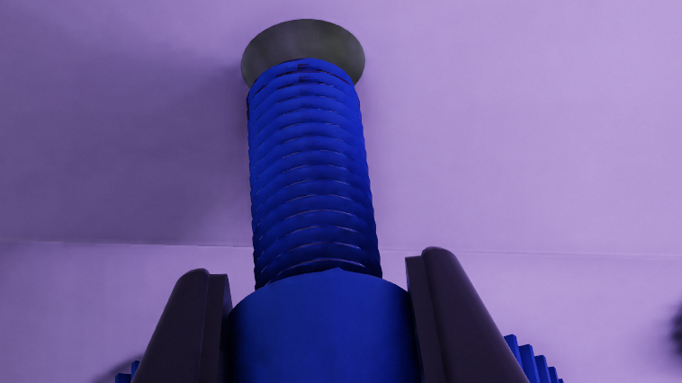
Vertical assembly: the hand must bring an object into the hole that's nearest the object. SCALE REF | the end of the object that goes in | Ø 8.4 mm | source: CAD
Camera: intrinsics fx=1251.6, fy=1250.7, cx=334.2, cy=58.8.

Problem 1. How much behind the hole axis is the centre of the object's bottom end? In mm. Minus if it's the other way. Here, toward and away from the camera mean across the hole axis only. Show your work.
Leading end at x=302, y=98, hole at x=303, y=65
Gap along the axis ≈ 1.5 mm
Pushed straight in, it lands at x=301, y=83
Its miss has a component of 17.9 px away from the viewer
Scale that way ≈ 9.42 px/mm
Offset = 17.9 / 9.42 = 1.9 mm
So: 1.9
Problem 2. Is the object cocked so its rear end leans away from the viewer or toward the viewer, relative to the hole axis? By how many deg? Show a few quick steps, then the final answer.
If it were straight, the object would be seen about 47° from end-on
It's seen about 46° from end-on
Its rear end leans 47 - 46 = 1° toward the viewer, so its leading end points away from the viewer
So: 1° toward
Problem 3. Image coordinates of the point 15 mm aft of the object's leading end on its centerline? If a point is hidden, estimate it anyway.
x=317, y=262
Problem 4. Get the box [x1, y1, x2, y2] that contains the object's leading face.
[246, 57, 358, 136]
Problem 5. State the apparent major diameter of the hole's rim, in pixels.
123
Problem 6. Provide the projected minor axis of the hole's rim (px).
86
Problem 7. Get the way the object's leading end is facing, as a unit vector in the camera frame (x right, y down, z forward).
[-0.08, -0.69, 0.72]
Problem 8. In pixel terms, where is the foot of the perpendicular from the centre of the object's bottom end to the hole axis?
x=304, y=80
